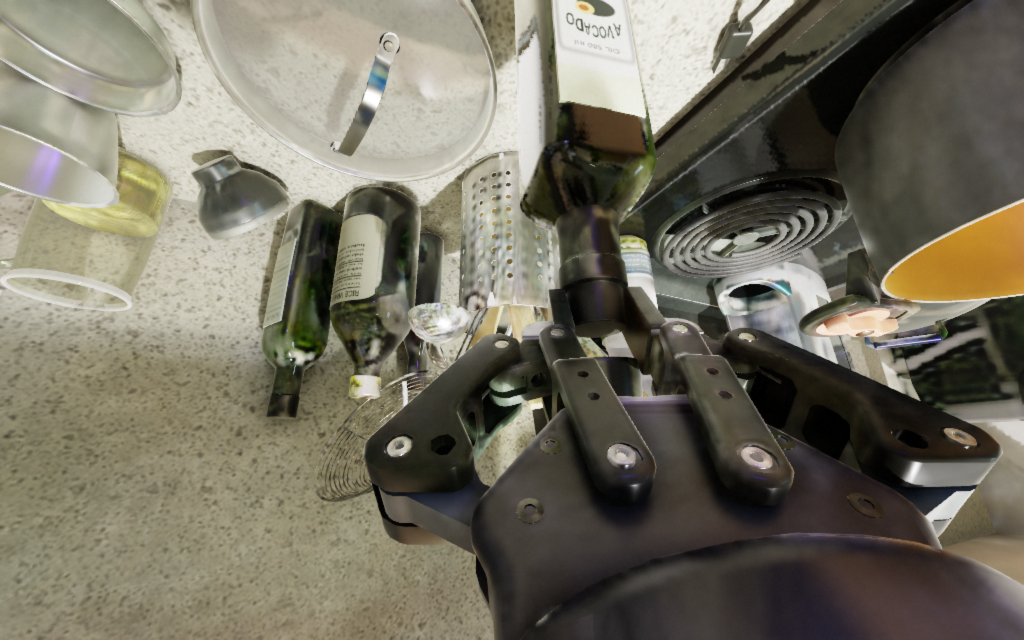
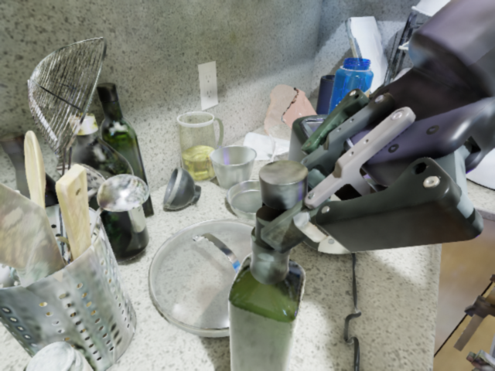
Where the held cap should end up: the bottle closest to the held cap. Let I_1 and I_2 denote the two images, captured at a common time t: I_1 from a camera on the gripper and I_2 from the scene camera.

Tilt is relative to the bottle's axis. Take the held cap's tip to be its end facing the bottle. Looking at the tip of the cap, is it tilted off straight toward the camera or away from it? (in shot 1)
Toward
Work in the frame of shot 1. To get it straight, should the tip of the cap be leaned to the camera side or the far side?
Lean it 6° to the far side.
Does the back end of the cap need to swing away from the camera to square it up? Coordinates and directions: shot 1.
No
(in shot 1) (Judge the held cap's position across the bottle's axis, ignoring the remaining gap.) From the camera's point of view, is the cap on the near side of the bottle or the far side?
The near side.
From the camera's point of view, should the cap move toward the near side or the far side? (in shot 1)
Toward the far side.
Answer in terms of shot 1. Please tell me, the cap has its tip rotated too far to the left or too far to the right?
Too far to the right.
